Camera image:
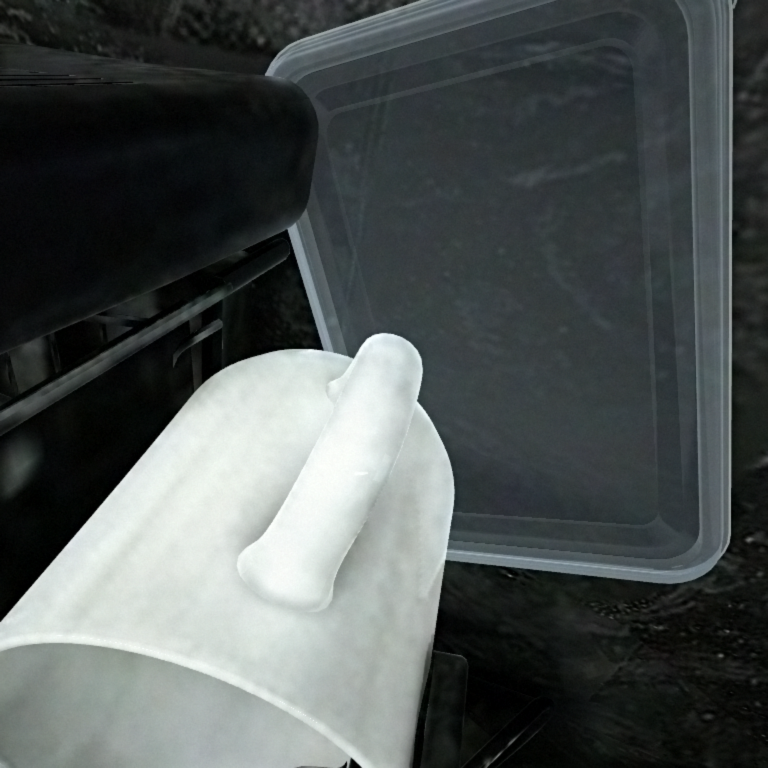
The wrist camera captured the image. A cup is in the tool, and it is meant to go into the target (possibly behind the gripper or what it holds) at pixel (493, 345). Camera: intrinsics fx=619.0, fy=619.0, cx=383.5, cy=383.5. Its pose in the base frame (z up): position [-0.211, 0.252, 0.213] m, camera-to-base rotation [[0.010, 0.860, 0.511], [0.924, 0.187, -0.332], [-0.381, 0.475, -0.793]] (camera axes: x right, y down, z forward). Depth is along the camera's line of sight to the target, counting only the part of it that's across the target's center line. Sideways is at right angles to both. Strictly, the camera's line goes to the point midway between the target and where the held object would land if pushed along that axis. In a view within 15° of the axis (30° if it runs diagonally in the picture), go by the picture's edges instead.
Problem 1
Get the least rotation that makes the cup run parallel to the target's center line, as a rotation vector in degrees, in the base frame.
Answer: [11, -3, 0]
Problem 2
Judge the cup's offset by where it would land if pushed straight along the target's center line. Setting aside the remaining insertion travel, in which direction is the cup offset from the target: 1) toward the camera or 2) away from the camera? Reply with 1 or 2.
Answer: 2
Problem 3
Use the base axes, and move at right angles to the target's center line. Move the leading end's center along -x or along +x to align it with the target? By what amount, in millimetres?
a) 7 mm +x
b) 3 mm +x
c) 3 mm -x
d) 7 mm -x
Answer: c
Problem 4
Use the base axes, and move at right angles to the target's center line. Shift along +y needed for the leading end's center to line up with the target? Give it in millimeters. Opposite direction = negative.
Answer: 30
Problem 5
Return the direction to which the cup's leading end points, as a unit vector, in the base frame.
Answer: [-0.05, -0.19, -0.98]
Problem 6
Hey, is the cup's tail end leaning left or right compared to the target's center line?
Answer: Right
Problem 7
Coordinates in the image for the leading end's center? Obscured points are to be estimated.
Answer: [324, 450]
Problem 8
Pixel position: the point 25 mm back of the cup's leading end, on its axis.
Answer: [297, 513]
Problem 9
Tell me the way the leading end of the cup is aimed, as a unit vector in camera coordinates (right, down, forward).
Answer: [0.20, -0.55, 0.81]
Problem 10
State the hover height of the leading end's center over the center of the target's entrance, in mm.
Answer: 76
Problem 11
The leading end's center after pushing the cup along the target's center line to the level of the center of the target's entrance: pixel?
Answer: [415, 339]
